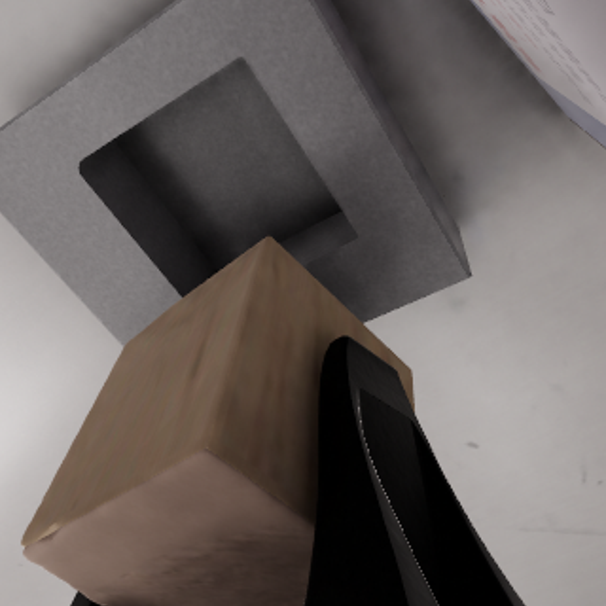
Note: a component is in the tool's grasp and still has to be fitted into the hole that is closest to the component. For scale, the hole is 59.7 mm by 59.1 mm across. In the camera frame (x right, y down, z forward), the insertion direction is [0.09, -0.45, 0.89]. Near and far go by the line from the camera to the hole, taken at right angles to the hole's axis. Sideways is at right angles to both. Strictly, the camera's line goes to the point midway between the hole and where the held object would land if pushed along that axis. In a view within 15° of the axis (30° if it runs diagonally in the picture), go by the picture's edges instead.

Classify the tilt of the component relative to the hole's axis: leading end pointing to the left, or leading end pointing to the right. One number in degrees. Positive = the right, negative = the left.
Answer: -3

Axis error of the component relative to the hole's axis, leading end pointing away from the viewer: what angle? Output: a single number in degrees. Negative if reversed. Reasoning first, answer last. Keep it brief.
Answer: Leading end at [267, 354]
50 mm back along its center line: [226, 531]
If it were straight, that would be at [221, 518]
The difference has a component of 12.2 px away from the viewer
At about 3.11 px/mm, that's 12.2 / 3.11 = 3.9 mm
Its rear end leans asin(3.9 / 50) = 4° that way, so its leading end points toward the viewer
Answer: -4

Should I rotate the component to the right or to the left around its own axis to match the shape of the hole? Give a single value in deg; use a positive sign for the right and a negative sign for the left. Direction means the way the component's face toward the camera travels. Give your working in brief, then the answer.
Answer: Across its leading end, its midline runs from [190, 290] to [333, 410]
Matched to the hole, that would run from [203, 282] to [321, 415]
So it's rolled about 9° to the left
Answer: 9

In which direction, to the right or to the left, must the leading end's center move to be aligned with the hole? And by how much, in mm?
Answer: Left, 29.5 mm

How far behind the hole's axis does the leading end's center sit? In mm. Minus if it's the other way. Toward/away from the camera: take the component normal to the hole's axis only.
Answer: 29.1

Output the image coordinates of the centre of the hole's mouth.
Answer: [217, 201]

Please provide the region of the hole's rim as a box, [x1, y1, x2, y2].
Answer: [72, 55, 359, 316]

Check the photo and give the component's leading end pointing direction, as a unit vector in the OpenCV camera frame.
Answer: [0.08, -0.53, 0.85]

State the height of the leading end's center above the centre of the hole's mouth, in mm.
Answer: 19.1 mm

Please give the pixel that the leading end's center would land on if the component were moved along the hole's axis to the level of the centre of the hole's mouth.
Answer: [278, 314]

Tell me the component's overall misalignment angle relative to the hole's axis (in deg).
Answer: 5°

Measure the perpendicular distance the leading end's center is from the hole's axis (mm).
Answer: 41.4 mm
